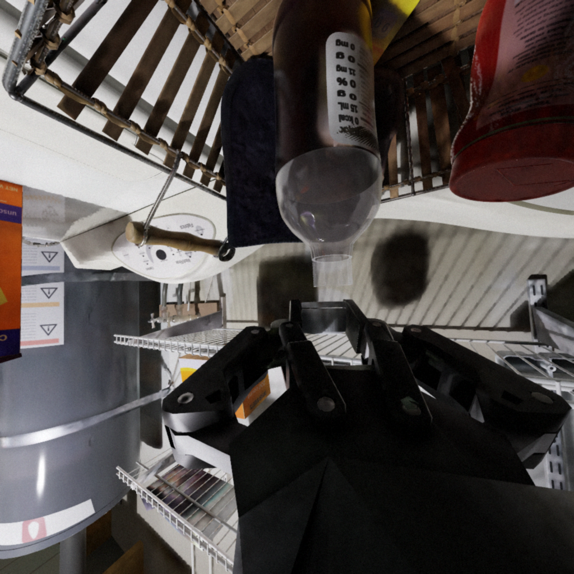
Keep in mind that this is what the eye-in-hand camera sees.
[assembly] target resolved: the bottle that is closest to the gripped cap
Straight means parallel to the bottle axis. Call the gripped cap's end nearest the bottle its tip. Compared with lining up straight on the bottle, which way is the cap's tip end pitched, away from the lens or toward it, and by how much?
Away from the lens, 2°
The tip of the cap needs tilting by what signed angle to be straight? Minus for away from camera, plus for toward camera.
+2°
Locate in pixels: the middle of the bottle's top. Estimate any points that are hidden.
(332, 285)
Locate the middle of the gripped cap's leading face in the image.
(323, 302)
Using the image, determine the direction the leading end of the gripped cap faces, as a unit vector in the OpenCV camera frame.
[-0.02, -1.00, 0.09]
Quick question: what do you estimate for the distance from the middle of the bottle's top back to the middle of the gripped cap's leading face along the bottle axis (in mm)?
10.7 mm
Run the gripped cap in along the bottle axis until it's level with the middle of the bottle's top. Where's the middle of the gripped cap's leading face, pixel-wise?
(322, 286)
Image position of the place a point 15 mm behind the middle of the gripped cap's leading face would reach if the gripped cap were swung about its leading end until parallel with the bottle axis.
(324, 323)
